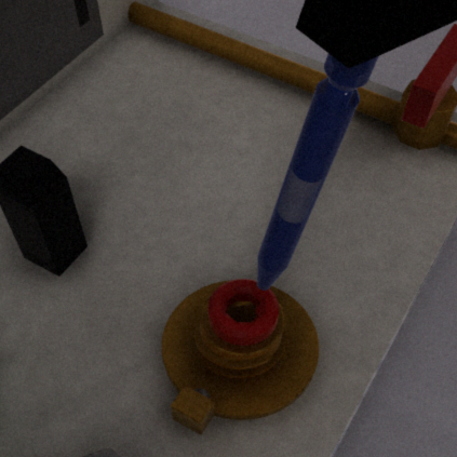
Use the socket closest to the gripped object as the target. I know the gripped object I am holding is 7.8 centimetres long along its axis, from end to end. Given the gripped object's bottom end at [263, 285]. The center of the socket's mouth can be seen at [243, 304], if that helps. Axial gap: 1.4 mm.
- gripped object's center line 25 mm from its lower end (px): [288, 220]
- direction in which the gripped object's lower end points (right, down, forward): [-0.18, 0.48, 0.86]
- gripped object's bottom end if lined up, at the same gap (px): [243, 301]
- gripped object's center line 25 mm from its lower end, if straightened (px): [270, 217]
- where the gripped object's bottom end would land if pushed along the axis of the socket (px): [262, 288]
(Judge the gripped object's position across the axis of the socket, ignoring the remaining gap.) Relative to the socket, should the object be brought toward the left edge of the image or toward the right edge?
It should be brought toward the left edge.
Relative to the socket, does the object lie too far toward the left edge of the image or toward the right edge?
It lies too far toward the right edge.
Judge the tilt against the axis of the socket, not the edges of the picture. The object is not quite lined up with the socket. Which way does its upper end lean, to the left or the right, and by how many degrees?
To the right, 9°
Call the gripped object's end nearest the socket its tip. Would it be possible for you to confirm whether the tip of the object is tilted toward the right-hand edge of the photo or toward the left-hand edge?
It is tilted toward the left-hand edge.
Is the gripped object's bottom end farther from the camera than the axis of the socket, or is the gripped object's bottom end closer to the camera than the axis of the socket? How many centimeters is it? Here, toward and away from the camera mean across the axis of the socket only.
0.56 cm farther
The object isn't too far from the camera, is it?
Yes, it is.
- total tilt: 9 deg
